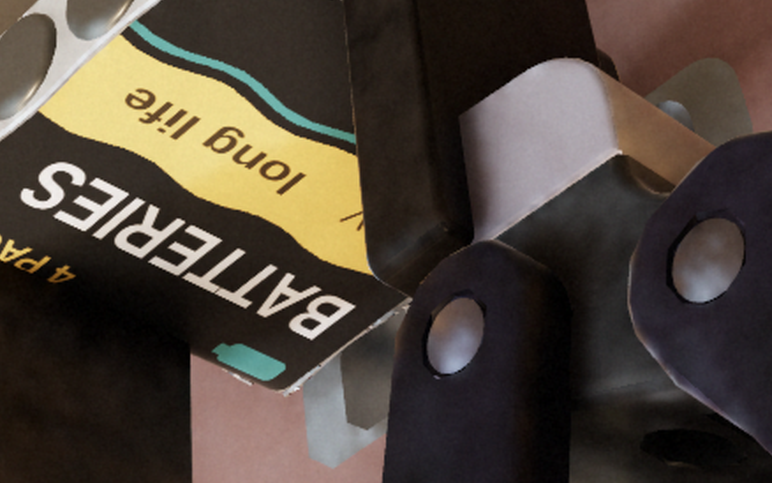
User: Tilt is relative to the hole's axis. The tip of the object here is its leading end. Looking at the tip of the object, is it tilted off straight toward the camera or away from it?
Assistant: Away
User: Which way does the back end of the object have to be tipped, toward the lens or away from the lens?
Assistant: Away from the lens
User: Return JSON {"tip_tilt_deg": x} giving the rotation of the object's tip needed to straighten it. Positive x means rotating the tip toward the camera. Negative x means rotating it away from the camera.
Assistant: {"tip_tilt_deg": 2}
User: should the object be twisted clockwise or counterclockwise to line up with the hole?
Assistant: clockwise
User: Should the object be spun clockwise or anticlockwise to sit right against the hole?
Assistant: clockwise
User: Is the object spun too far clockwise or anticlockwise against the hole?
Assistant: anticlockwise
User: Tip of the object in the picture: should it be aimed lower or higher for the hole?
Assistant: higher
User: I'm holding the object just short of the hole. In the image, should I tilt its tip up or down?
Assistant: Up
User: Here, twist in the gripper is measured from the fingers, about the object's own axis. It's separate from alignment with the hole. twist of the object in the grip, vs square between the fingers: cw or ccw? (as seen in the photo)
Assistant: ccw
